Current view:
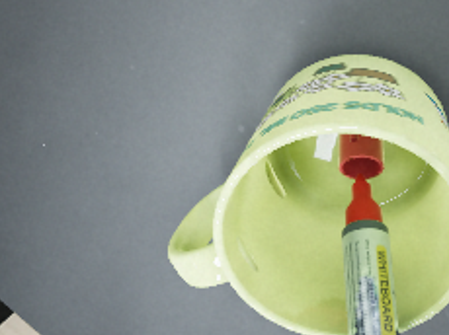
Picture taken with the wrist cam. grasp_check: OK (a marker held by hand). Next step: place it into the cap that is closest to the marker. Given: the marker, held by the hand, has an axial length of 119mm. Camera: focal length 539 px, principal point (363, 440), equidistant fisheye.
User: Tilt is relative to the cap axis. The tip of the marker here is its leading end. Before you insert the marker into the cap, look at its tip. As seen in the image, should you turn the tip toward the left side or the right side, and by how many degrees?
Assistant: The right side, 3.1 degrees
